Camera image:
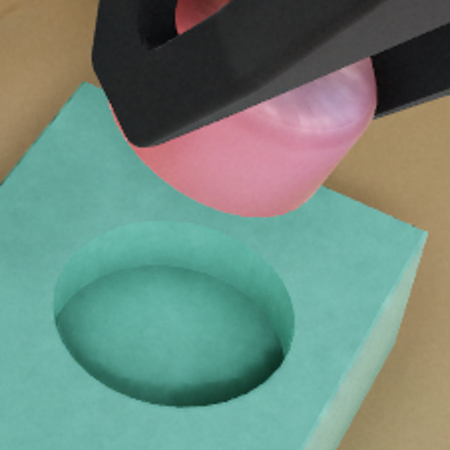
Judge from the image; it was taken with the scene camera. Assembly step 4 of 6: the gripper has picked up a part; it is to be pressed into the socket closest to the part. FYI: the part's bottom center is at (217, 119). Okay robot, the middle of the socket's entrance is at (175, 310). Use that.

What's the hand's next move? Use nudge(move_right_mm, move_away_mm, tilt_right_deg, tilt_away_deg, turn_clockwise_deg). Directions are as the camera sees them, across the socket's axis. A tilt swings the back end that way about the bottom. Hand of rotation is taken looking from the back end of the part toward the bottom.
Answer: nudge(-1.4, -10.8, -20, -1, 0)
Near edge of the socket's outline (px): (158, 407)
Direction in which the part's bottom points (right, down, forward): [-0.52, 0.56, 0.64]
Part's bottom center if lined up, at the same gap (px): (197, 175)
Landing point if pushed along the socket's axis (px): (194, 255)
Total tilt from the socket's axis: 20°
